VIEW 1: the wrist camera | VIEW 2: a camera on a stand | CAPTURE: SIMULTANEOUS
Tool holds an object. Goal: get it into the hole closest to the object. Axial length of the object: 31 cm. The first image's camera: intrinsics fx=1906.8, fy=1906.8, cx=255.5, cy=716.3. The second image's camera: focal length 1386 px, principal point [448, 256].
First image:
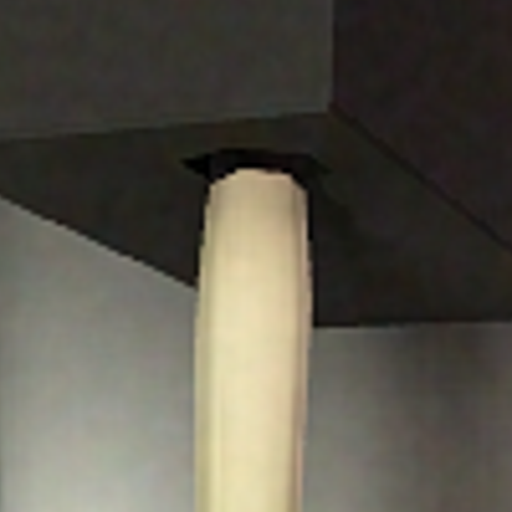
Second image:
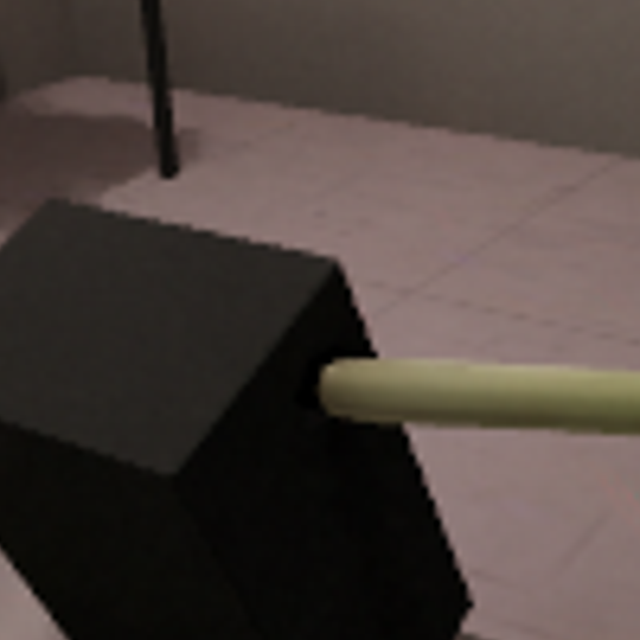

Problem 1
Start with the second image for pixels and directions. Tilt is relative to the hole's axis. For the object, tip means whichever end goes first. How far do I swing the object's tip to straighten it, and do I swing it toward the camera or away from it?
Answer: 5°, toward the camera
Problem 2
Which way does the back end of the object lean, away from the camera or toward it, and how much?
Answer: Toward the camera, 5 degrees.
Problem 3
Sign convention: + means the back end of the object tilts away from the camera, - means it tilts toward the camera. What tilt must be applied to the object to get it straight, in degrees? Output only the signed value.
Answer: +5
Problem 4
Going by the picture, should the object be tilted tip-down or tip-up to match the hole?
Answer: tip-up
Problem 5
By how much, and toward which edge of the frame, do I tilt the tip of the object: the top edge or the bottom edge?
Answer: 9° toward the top edge
